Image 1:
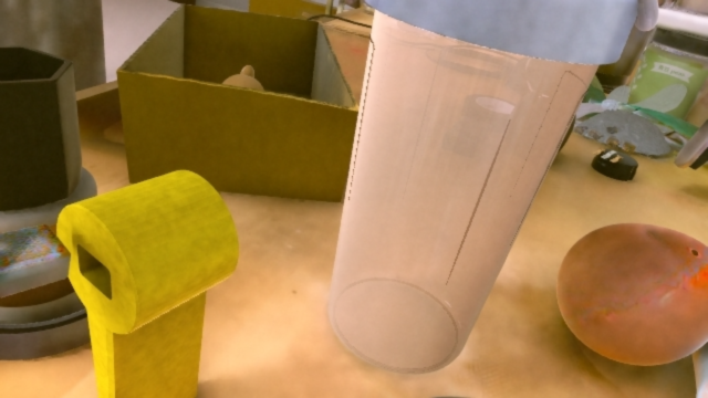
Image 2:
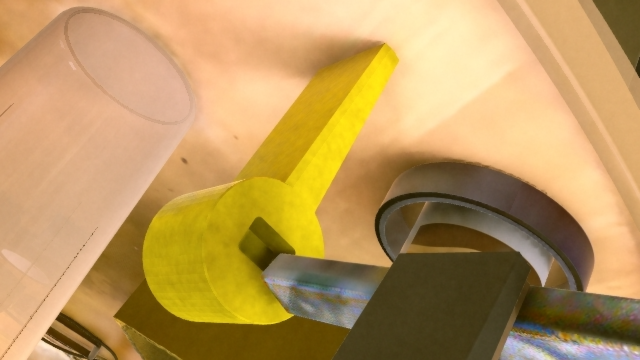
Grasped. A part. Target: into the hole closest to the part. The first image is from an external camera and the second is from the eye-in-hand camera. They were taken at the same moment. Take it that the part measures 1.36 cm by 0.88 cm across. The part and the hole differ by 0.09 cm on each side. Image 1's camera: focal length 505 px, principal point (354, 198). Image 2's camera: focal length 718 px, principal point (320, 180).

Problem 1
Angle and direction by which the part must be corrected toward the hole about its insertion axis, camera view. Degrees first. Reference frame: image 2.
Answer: 8° counterclockwise

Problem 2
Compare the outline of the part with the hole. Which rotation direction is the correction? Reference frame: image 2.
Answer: Counterclockwise

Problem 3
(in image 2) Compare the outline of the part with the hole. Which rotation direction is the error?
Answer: Clockwise

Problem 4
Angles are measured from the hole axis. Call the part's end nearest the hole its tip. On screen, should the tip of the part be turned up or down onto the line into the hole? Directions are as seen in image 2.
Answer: down

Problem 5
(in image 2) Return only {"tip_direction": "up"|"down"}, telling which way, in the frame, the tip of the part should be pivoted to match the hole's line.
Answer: {"tip_direction": "down"}

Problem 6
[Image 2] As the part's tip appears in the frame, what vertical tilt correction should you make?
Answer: Tip tilted down

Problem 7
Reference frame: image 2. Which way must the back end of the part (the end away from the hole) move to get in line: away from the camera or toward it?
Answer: Away from the camera

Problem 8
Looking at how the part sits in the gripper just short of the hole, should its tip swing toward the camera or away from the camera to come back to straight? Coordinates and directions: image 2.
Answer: Its tip should swing 2° toward the camera.

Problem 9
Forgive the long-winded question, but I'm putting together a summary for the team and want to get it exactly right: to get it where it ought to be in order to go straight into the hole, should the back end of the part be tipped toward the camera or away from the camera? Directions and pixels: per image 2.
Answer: Away

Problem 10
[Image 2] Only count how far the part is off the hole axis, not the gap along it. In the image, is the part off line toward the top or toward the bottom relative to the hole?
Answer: Toward the bottom

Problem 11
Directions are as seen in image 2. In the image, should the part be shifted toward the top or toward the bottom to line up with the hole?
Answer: Toward the top
